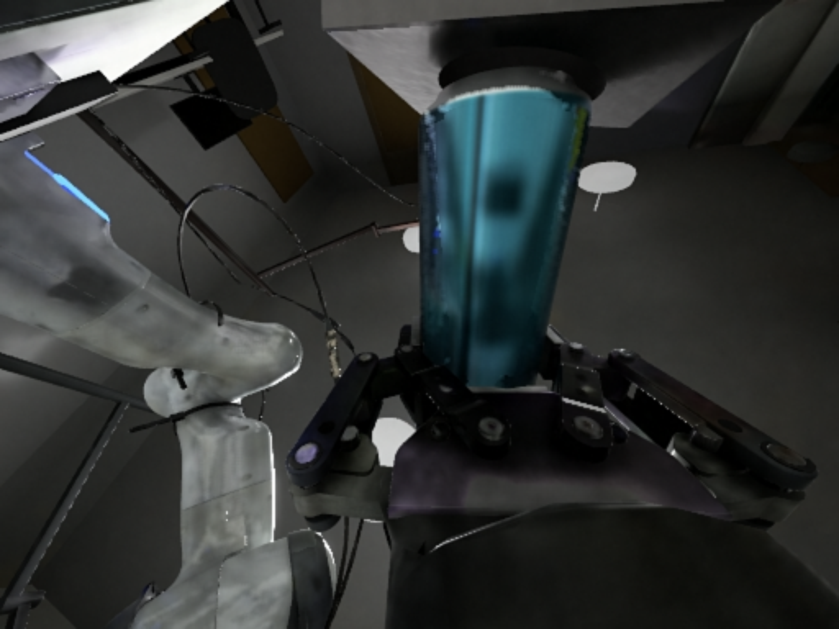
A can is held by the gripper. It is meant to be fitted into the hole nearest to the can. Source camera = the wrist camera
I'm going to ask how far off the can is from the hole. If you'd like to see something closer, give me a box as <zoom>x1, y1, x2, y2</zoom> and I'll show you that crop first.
<zoom>220, 0, 720, 500</zoom>
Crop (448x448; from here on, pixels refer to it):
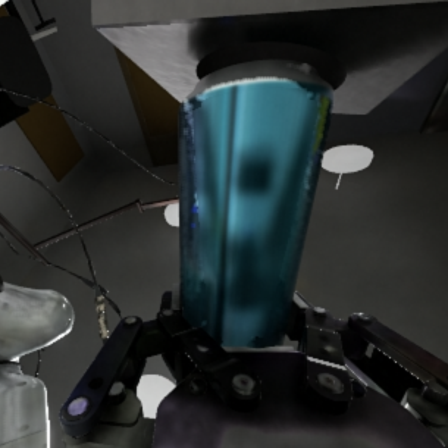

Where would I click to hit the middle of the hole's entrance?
[265, 80]

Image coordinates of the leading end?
[252, 87]

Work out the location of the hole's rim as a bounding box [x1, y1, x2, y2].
[196, 41, 346, 102]

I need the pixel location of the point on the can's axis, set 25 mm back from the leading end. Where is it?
[246, 152]

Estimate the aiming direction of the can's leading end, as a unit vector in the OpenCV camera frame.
[-0.01, -0.92, -0.40]

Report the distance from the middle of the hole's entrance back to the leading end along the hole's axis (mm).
7.3 mm

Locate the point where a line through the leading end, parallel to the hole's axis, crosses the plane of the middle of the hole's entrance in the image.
[256, 65]

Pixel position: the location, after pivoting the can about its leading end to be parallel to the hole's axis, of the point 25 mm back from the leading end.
[238, 152]

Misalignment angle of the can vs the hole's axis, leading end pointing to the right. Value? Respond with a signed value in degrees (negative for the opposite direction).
-8

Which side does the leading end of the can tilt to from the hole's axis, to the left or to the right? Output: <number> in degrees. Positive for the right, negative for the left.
-8

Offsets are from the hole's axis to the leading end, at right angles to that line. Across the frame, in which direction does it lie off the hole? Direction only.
left

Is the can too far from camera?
No

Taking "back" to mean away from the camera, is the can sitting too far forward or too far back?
too far forward
